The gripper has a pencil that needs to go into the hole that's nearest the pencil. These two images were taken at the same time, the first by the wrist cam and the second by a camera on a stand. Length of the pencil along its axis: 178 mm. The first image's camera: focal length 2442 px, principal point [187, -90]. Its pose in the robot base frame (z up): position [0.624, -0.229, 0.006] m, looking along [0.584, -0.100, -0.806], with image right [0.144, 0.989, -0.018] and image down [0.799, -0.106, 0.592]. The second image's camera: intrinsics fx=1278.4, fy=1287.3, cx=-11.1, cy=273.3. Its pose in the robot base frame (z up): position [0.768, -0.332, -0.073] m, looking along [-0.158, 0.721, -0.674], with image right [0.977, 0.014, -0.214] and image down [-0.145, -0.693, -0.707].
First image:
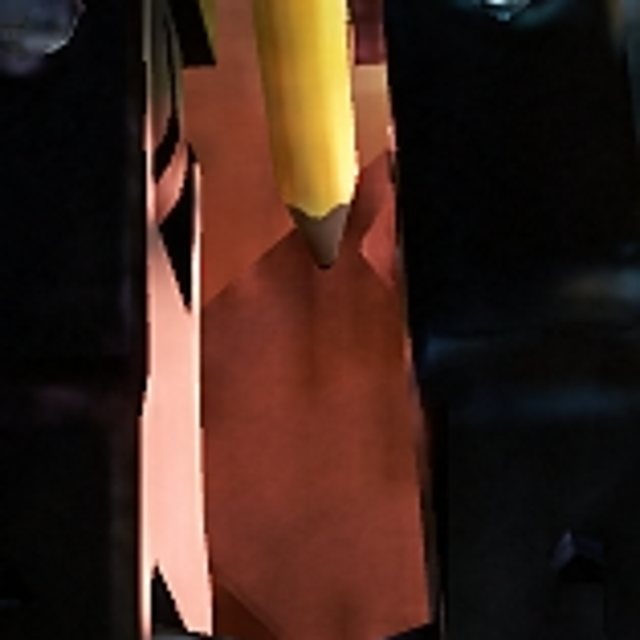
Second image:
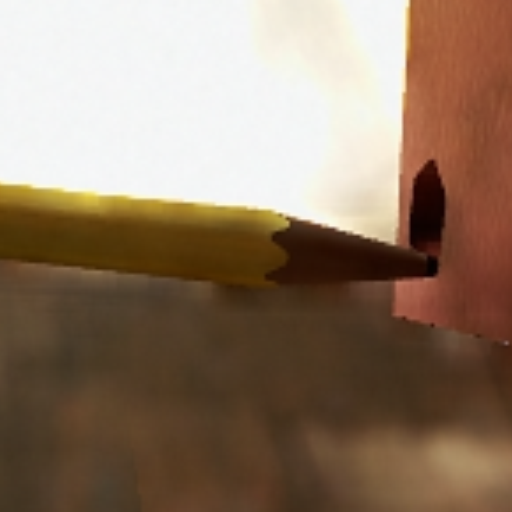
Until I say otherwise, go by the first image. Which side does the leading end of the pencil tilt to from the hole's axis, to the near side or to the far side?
Far side

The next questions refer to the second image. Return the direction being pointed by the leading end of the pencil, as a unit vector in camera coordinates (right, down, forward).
[0.99, 0.11, 0.02]

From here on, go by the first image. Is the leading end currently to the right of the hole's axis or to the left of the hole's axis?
Left

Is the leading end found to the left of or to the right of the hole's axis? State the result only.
Left

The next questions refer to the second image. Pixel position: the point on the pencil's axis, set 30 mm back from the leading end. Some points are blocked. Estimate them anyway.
[125, 233]

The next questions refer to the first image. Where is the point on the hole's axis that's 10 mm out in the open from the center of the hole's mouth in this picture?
[418, 185]

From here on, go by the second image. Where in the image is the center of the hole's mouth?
[426, 217]

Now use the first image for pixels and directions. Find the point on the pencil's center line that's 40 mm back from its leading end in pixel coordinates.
[300, 35]

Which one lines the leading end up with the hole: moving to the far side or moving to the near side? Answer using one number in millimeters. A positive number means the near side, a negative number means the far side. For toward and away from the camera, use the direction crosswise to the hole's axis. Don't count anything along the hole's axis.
-2

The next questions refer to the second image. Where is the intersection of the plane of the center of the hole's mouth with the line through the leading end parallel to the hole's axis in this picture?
[452, 268]

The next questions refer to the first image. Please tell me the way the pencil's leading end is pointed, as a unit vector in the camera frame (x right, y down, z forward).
[0.10, 0.59, 0.80]

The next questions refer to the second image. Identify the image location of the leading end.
[439, 267]

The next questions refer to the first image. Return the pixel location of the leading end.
[324, 263]

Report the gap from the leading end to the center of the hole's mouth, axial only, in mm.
1 mm

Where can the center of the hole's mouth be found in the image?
[423, 243]

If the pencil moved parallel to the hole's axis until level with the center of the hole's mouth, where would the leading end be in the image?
[325, 270]

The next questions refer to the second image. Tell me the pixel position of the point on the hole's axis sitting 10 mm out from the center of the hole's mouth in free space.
[326, 214]

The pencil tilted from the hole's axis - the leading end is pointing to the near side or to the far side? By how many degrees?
Far side, 2.4 degrees

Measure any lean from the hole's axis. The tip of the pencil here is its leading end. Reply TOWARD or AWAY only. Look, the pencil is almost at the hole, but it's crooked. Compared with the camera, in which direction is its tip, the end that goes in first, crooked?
AWAY
